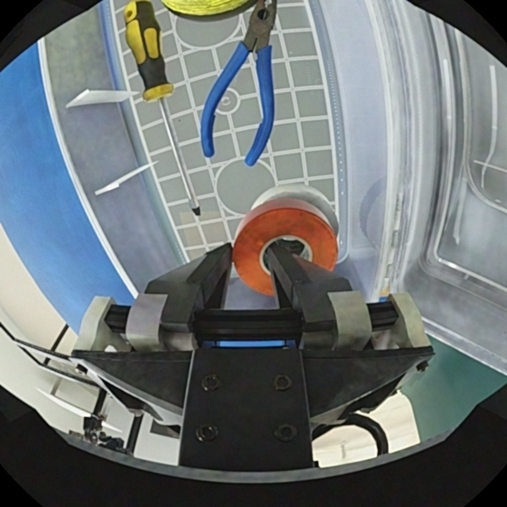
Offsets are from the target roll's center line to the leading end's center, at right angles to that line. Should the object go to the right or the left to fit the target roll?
It should go to the right.

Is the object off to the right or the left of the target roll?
It's off to the left.
